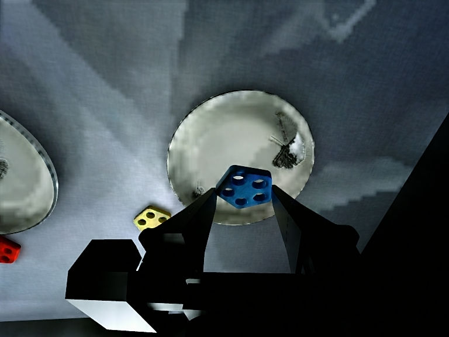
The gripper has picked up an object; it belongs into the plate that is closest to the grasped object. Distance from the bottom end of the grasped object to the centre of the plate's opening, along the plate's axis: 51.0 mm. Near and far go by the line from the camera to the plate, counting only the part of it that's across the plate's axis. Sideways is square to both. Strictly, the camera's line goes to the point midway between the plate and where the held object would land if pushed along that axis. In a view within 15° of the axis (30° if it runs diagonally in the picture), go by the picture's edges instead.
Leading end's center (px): [244, 185]
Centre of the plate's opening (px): [242, 169]
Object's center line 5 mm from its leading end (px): [244, 189]
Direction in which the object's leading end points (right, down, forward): [0.06, -0.69, 0.72]
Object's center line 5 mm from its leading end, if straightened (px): [245, 187]
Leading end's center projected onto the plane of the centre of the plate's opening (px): [236, 162]
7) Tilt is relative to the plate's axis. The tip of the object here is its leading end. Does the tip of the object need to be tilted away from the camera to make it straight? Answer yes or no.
yes
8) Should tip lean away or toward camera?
away
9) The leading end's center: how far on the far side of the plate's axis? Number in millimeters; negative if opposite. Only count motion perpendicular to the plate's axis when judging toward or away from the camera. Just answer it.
-12.5
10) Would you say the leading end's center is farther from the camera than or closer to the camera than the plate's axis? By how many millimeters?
Closer, 12.5 mm
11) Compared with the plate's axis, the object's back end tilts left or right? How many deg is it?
Left, 14°
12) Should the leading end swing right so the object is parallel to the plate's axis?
No
